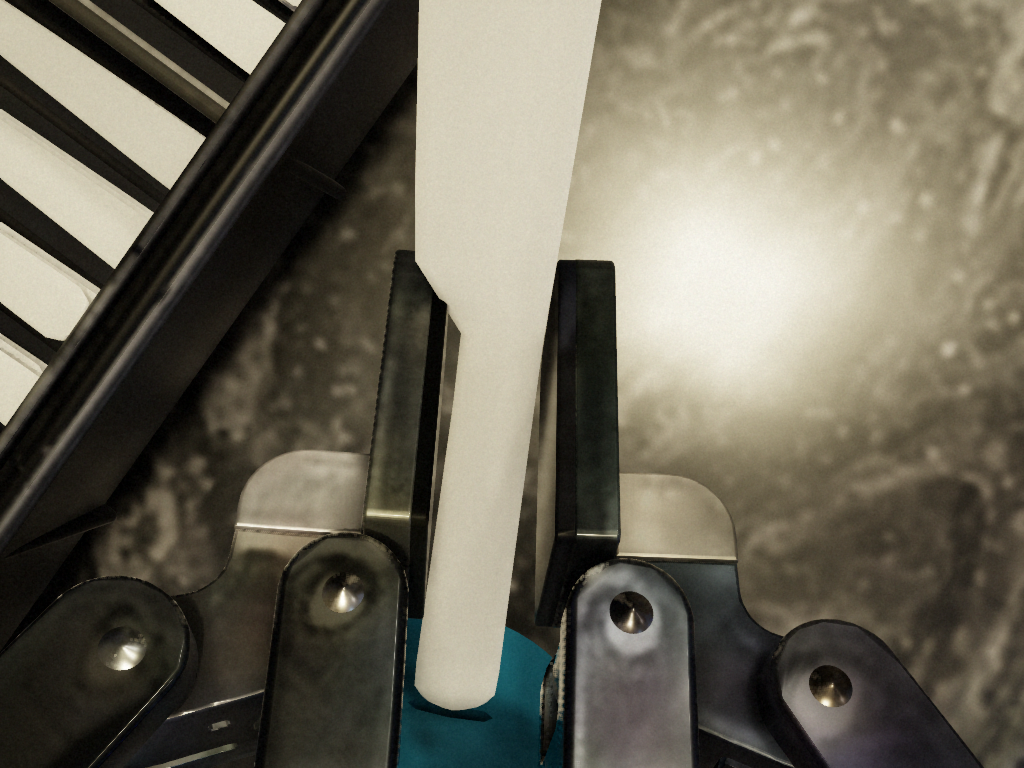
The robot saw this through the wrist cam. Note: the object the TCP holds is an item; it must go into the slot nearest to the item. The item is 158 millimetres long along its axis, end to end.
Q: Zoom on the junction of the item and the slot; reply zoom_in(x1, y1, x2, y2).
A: zoom_in(290, 458, 600, 768)
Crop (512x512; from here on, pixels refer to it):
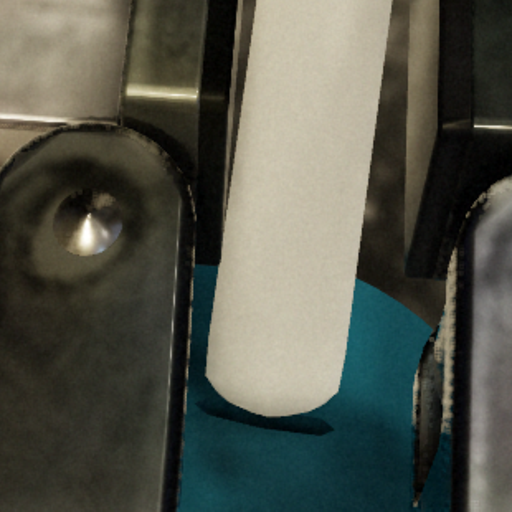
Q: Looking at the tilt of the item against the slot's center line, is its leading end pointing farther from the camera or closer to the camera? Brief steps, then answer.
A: If it were straight, the item would be seen about 44° from end-on
It's seen about 30° from end-on
Its back end leans 44 - 30 = 14° closer to the camera, so its leading end points farther from the camera
So: Farther
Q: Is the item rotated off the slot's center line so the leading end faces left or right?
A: Right
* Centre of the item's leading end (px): [269, 409]
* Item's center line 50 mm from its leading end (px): [301, 73]
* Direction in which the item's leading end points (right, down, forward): [-0.08, 0.72, 0.69]
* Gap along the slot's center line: 1.0 mm
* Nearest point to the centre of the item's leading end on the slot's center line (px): [266, 410]
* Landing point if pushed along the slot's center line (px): [267, 417]
